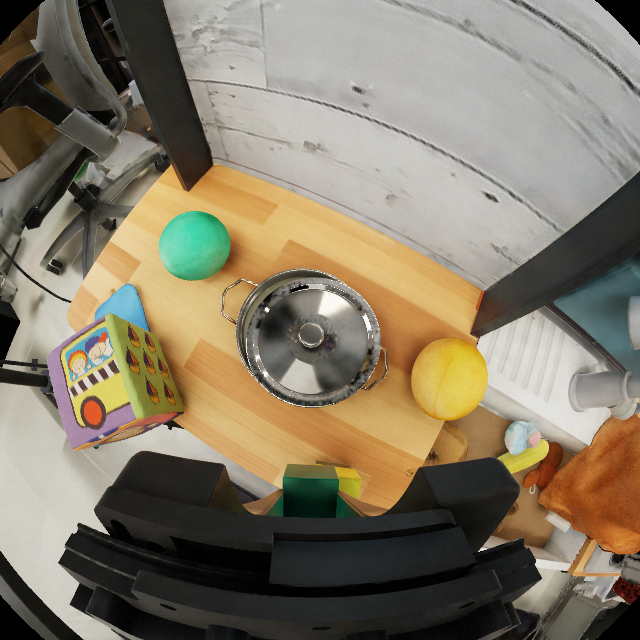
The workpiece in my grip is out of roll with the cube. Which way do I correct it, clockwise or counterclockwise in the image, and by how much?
Clockwise, by 7°.

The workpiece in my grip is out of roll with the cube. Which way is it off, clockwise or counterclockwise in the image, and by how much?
Counterclockwise, by 7°.

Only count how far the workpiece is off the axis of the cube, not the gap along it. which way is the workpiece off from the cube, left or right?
left

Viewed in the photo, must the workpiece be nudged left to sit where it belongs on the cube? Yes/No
No

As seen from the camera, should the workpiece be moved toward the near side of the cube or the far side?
far

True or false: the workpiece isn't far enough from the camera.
True
